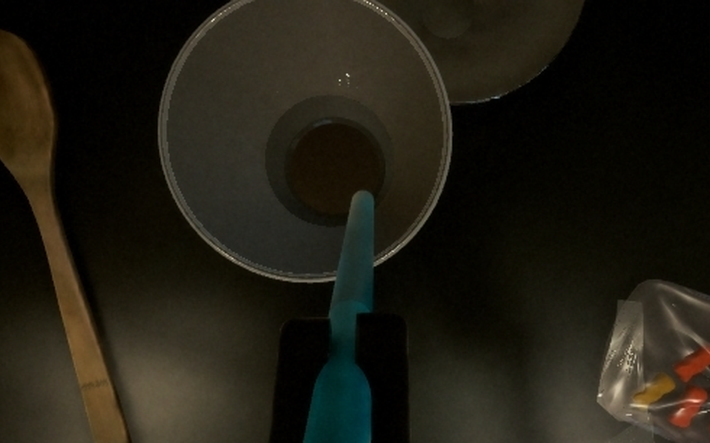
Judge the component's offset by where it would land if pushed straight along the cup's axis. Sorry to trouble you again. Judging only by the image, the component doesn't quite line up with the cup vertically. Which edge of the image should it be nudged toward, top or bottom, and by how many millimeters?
Top, 21.3 mm
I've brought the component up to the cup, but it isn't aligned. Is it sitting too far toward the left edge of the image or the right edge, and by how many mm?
The right edge, 19.7 mm
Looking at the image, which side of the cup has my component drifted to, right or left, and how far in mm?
Right, 19.7 mm
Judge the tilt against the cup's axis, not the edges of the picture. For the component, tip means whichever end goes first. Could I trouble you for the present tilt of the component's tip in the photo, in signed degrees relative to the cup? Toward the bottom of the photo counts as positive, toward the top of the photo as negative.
-10°
